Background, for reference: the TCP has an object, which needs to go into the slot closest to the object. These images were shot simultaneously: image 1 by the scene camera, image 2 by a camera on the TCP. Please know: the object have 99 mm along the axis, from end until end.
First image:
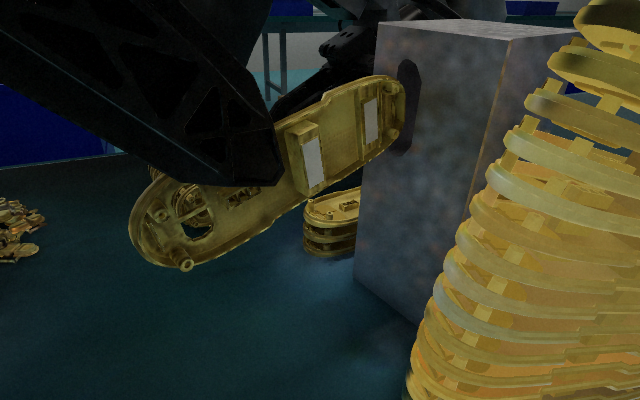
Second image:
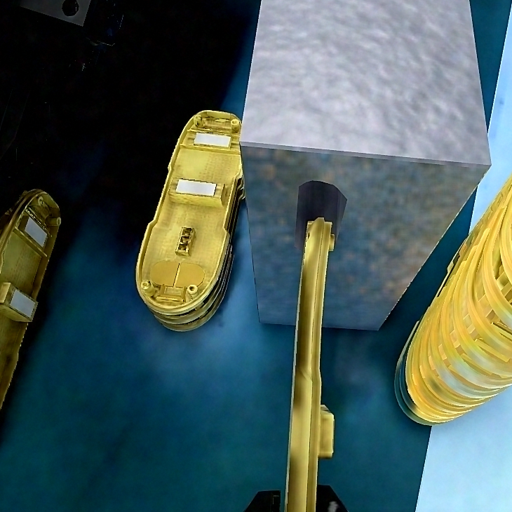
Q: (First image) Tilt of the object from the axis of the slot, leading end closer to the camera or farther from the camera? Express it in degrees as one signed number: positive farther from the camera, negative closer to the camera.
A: -4
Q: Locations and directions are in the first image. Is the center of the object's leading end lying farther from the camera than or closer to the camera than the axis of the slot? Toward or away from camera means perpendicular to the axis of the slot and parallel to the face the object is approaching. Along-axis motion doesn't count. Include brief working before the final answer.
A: The first image: leading end at (401, 104), slot at (404, 111)
The second image: leading end at (318, 222), slot at (318, 221)
Let g be the gap along the axis, d the offset away from the first image's camera, and s the offset downward in the first image
s ≈ -2.9 mm
In the first image it looks 0.3 mm out along the axis: 0.64 g + 0.77 d + 0.01 s = 0.3
In the second image it looks 0.0 mm across the axis (right is positive): -0.93 d + 0.37 s = 0.0
Solving: g = 1.9 mm, d = -1.2 mm
So: Closer
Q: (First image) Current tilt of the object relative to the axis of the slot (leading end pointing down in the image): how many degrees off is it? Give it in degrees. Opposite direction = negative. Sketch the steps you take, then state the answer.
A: Leading end at (401, 104)
50 mm back along its center line: (295, 163)
If it were straight, that would be at (290, 130)
The difference has a component of 33.7 px down in the image
At about 3.4 px/mm, that's 33.7 / 3.4 = 9.9 mm
Its rear end leans asin(9.9 / 50) = 11° that way, so its leading end points up in the image
So: -11
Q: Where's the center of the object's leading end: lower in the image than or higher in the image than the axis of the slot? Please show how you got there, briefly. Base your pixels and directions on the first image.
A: Leading end at (401, 104), slot at (404, 111)
Gap along the axis ≈ 2.0 mm
Pushed straight in, it lands at (405, 103)
Its miss has a component of 8.0 px up in the image
Scale that way ≈ 2.74 px/mm
Offset = 8.0 / 2.74 = 2.9 mm
So: Higher
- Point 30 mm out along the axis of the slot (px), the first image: (345, 126)
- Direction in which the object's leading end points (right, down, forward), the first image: [0.75, -0.48, 0.46]
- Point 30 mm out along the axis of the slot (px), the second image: (311, 341)
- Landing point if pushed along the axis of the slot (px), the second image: (319, 215)
